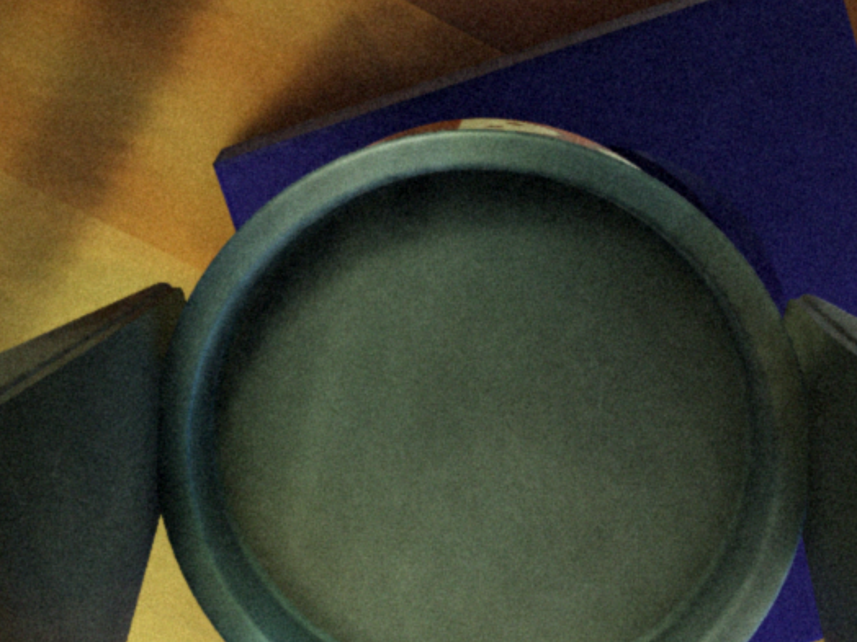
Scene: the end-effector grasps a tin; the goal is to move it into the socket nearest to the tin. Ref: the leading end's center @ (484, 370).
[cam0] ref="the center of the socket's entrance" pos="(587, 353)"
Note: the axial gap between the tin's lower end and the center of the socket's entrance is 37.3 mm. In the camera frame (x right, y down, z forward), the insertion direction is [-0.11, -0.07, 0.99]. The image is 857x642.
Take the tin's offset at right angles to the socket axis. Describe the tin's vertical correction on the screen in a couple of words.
Move it down
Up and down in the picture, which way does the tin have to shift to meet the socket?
Down
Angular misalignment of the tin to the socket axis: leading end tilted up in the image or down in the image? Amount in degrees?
Up, 3°
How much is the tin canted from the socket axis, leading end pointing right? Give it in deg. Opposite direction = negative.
10
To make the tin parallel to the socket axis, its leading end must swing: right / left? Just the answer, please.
Left
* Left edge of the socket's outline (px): (378, 358)
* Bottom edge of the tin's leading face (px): (484, 610)
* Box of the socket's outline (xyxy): [379, 145, 789, 556]
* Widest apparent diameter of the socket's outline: 419 px
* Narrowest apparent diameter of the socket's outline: 403 px
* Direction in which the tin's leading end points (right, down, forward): [0.07, -0.13, 0.99]
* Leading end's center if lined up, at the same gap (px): (655, 413)
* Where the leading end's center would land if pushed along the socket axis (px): (445, 317)
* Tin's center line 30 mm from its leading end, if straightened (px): (531, 433)
